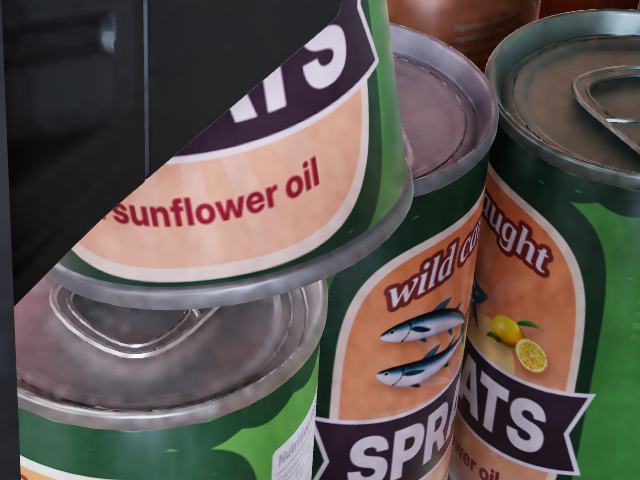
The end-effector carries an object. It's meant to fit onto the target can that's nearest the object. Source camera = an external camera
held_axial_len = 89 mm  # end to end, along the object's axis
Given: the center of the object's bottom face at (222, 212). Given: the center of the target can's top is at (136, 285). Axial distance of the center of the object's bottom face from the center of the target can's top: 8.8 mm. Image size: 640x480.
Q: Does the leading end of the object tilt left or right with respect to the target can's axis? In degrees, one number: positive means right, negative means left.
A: 10

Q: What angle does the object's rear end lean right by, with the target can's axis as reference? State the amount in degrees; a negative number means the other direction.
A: -10

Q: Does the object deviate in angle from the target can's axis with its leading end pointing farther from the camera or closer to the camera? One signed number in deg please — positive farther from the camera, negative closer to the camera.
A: -9

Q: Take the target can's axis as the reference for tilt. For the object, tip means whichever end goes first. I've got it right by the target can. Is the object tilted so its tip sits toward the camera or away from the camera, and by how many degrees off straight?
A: Tip toward the camera, 9°

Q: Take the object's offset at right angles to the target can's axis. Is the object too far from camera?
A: Yes

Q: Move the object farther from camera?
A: No
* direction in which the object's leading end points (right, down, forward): [0.13, 0.87, 0.47]
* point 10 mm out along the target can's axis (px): (136, 227)
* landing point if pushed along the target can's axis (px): (221, 262)
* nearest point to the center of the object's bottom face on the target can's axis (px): (136, 234)
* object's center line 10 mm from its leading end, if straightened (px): (224, 152)
